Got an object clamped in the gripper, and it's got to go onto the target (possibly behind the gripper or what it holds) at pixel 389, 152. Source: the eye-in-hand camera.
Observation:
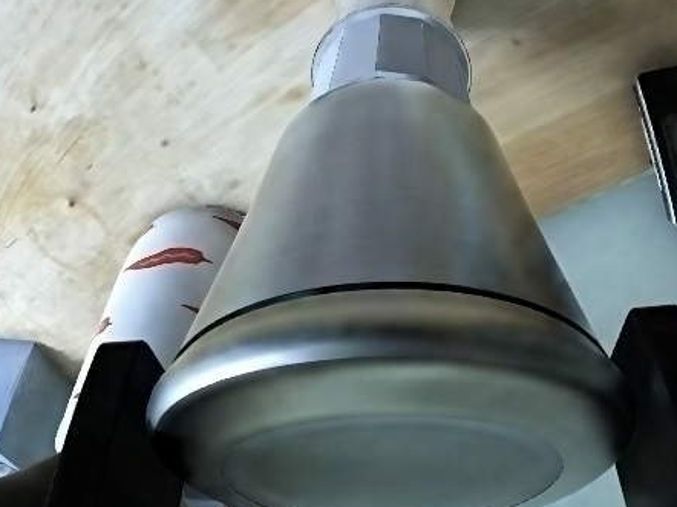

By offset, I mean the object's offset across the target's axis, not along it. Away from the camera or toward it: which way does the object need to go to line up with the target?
away
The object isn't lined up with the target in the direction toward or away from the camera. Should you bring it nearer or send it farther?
Farther
